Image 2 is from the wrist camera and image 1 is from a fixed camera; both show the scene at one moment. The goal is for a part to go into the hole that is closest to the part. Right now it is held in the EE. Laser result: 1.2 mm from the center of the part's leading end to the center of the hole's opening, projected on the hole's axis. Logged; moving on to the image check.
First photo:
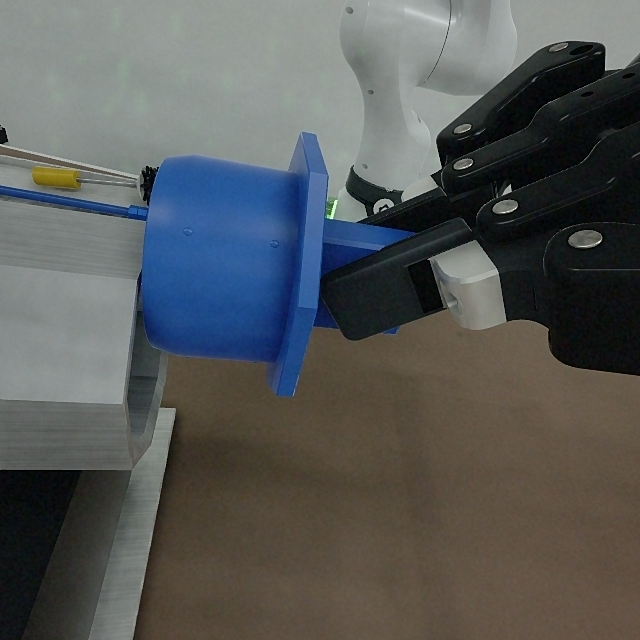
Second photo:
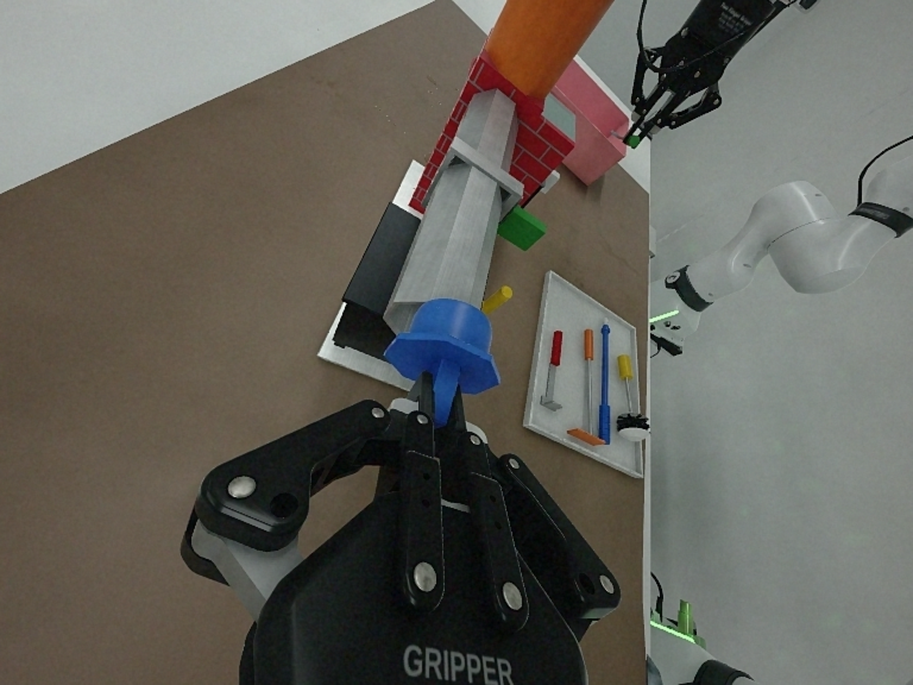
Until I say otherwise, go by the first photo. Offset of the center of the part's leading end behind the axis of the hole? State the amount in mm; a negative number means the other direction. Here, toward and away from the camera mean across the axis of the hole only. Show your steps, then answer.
The first photo: leading end at (164, 255), hole at (155, 343)
The second photo: leading end at (454, 322), hole at (428, 329)
Let g be the gap along the axis, d the offset away from the first photo's camera, and s the offset downward in the first photo
s ≈ -22.7 mm
In the first photo it looks -0.3 mm out along the axis: 0.99 g + 0.15 d + 0.02 s = -0.3
In the second photo it looks 14.0 mm across the axis (right is positive): 0.58 d - 0.81 s = 14.0
Solving: g = 1.3 mm, d = -7.6 mm
So: -7.6
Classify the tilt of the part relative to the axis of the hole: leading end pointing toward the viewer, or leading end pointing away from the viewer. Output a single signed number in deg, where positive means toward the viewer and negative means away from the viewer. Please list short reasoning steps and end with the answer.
If it were straight, the part would be seen about 81° from end-on
It's seen about 80° from end-on
Its rear end leans 81 - 80 = 1° toward the viewer, so its leading end points away from the viewer
So: -1
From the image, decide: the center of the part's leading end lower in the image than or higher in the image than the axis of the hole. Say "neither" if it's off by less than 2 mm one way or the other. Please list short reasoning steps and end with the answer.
Leading end at (164, 255), hole at (155, 343)
Gap along the axis ≈ 1.2 mm
Pushed straight in, it lands at (159, 254)
Its miss has a component of 89.3 px toward the top of the picture
Scale that way ≈ 3.93 px/mm
Offset = 89.3 / 3.93 = 22.7 mm
So: higher
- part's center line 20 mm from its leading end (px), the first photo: (246, 265)
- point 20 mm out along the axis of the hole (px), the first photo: (232, 349)
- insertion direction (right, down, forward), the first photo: [-0.97, -0.09, -0.23]
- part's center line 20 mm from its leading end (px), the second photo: (446, 350)
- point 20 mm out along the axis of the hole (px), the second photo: (420, 355)
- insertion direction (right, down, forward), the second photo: [0.21, -0.85, 0.48]
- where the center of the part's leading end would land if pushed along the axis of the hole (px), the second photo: (454, 320)
